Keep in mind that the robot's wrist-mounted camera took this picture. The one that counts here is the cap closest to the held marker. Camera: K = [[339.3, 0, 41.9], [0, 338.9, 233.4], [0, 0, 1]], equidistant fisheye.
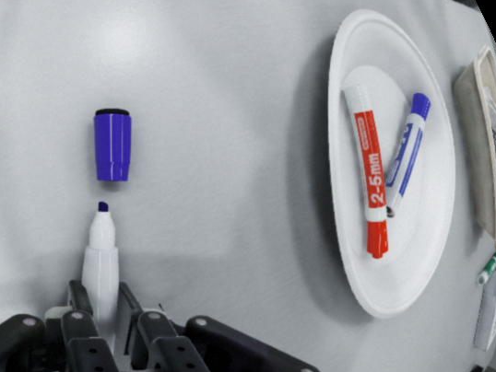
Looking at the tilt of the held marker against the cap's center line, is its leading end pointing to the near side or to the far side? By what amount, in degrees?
1° to the far side
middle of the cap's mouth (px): (112, 180)
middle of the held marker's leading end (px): (102, 201)
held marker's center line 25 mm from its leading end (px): (100, 254)
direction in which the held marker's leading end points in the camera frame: [0.02, -0.99, -0.14]
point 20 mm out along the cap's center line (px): (111, 223)
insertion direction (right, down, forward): [0.01, -0.99, -0.14]
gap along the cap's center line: 10 mm
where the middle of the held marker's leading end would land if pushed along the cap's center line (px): (103, 180)
